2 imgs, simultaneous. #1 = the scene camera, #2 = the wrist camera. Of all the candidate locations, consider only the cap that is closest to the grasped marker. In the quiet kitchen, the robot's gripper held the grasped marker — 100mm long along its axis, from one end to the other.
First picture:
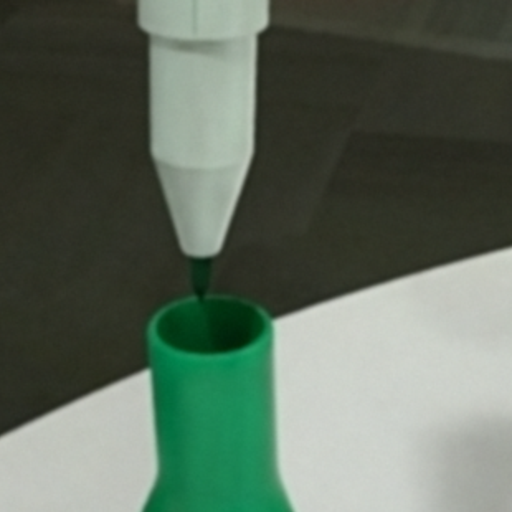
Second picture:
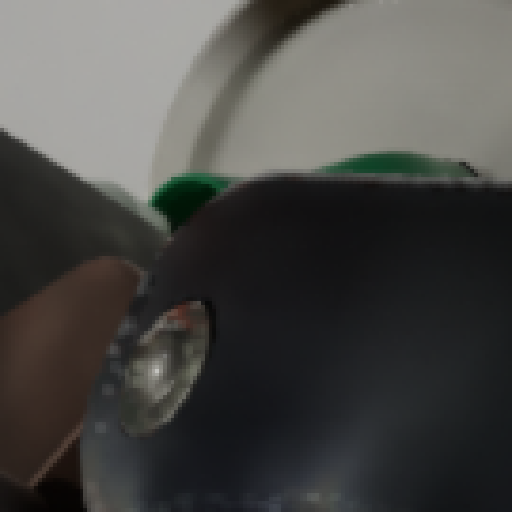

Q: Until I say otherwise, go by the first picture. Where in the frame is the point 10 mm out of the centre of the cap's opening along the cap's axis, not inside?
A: (204, 221)
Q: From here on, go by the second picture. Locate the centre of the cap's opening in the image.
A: (189, 237)
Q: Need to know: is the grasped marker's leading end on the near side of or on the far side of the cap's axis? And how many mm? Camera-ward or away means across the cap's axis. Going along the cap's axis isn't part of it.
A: near side, 1 mm
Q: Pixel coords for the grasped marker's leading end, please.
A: (183, 227)
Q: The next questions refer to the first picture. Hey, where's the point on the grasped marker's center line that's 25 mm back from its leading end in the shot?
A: (202, 22)
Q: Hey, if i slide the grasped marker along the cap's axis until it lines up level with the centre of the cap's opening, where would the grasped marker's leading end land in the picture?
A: (201, 322)
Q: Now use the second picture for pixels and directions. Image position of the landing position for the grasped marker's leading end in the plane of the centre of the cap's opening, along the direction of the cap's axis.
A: (195, 228)
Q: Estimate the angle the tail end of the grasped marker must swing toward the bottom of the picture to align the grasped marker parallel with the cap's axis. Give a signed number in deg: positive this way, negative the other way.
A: -3
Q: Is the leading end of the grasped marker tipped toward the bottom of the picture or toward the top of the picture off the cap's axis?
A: up
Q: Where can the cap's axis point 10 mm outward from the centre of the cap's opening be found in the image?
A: (122, 233)
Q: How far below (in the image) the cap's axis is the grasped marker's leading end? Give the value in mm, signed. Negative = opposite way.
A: -1
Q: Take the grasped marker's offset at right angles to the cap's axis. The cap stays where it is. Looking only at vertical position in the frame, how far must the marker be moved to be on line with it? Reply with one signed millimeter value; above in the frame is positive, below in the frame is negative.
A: -1 mm
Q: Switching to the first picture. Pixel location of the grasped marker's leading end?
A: (200, 303)
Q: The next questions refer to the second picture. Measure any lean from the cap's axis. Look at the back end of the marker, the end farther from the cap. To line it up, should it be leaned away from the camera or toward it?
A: Away
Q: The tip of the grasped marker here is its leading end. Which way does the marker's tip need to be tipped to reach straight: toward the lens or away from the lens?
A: Toward the lens, by 4°.
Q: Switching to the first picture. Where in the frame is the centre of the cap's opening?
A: (210, 325)
